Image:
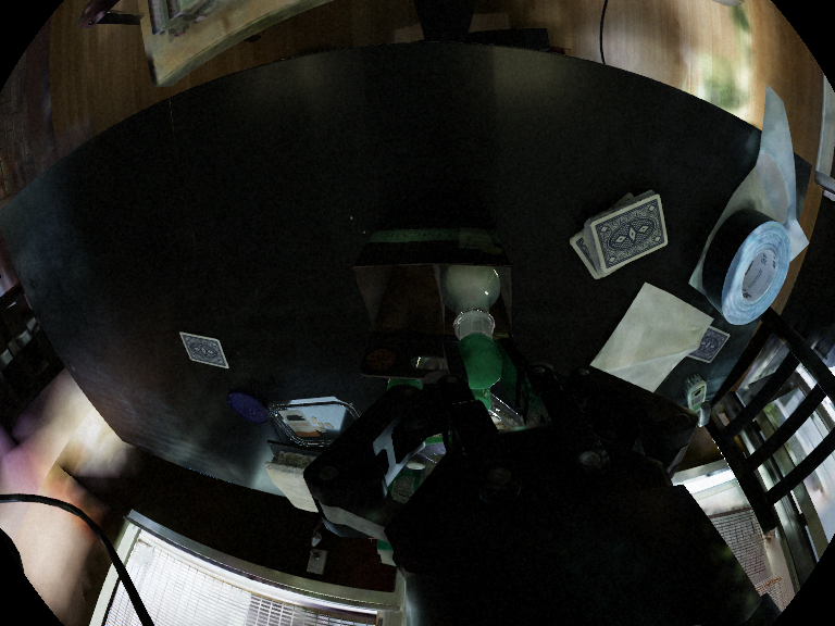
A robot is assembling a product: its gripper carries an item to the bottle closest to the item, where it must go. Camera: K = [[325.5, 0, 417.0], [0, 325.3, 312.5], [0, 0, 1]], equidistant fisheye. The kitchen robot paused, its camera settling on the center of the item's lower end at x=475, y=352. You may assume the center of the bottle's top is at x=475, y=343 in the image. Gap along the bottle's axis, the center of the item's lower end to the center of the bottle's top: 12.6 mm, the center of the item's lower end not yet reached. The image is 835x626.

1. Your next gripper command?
Tilt the item's tail end 7° left and 8° to the far side, pivoting on its leading end. Shift the item 4 mm to the far side. Then push it straight on.

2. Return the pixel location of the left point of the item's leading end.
x=453, y=356

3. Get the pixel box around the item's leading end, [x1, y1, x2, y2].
[453, 333, 496, 370]

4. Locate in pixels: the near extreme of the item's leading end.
x=472, y=333

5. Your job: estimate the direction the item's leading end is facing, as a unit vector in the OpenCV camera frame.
[-0.03, -0.43, 0.90]

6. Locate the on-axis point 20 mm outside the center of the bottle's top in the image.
x=478, y=366

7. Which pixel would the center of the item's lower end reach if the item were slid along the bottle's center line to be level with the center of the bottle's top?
x=473, y=338

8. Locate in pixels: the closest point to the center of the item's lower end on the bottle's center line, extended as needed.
x=477, y=357
